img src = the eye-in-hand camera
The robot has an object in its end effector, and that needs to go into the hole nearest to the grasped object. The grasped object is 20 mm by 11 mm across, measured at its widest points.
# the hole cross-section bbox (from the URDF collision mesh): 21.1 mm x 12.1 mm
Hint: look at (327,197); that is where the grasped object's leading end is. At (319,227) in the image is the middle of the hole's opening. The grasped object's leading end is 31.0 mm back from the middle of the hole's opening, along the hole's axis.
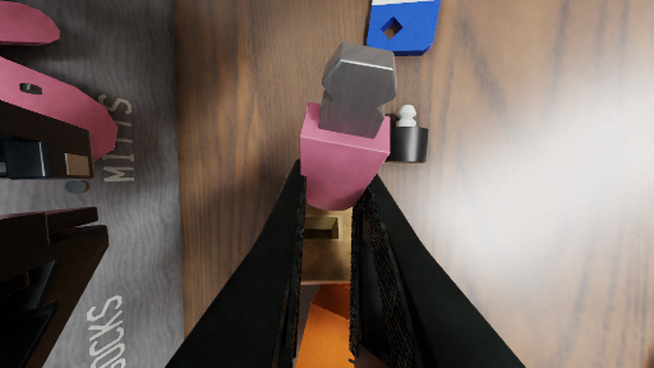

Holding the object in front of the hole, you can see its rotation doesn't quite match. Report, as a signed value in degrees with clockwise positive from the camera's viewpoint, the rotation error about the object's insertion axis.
+10 degrees
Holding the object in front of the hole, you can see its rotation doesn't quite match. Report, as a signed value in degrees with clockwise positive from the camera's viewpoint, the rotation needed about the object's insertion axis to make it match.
-10 degrees
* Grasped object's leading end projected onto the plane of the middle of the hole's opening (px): (320,221)
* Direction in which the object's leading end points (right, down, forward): [-0.10, 0.44, 0.89]
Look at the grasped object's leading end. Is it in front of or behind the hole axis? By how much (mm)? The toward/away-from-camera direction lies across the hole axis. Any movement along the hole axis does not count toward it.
Behind, 3.6 mm
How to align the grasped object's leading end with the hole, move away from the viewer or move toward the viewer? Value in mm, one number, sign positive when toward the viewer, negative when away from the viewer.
3.6
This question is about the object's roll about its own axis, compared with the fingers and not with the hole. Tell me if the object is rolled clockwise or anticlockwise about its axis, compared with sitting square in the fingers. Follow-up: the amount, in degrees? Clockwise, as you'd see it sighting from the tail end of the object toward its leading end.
Clockwise, 8°
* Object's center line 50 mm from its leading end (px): (354,100)
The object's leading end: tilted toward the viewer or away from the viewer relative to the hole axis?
Away
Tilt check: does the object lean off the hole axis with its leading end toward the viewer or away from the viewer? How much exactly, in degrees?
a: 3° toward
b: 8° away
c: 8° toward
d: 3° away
d
